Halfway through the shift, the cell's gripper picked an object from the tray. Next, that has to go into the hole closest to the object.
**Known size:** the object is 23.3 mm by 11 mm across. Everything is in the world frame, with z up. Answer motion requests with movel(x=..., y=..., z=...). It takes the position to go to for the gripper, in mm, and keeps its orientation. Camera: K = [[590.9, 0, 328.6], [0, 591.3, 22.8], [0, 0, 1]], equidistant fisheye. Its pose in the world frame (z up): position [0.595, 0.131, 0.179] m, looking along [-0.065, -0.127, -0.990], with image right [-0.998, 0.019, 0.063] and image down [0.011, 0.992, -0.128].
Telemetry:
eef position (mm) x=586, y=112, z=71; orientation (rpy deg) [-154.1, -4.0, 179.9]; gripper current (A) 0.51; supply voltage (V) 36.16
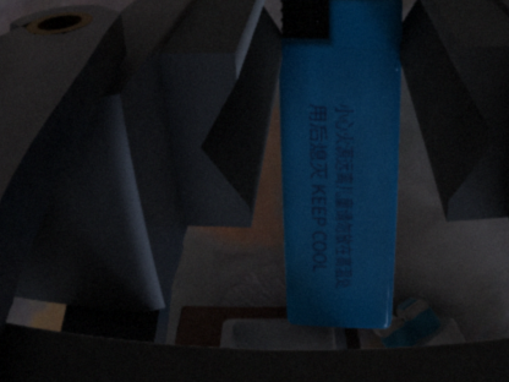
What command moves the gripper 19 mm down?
movel(x=586, y=112, z=52)
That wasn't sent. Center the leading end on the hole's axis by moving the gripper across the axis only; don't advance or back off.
movel(x=599, y=111, z=70)
